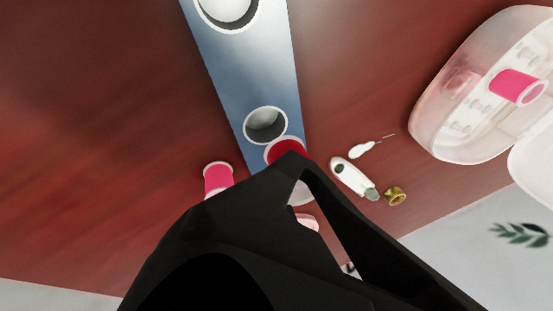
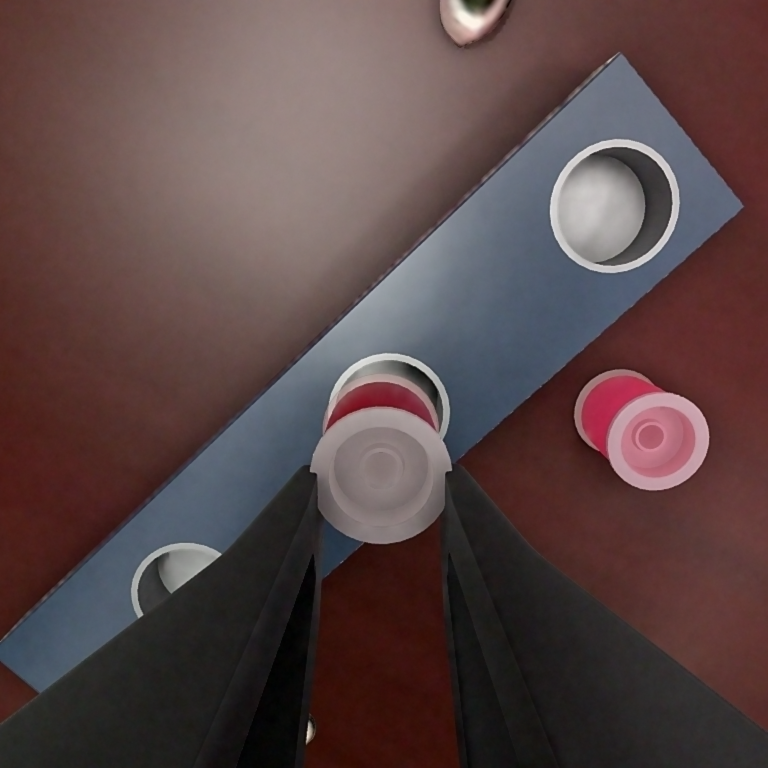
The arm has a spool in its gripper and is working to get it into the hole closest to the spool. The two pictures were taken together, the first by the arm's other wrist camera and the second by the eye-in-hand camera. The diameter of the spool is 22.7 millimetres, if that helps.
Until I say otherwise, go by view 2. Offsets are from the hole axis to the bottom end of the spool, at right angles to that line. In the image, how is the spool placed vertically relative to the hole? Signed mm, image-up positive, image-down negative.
+3.5 mm
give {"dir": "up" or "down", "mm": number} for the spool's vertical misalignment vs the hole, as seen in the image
{"dir": "up", "mm": 3.5}
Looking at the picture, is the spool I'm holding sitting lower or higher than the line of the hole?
higher
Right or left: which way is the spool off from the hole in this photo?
It's off to the left.
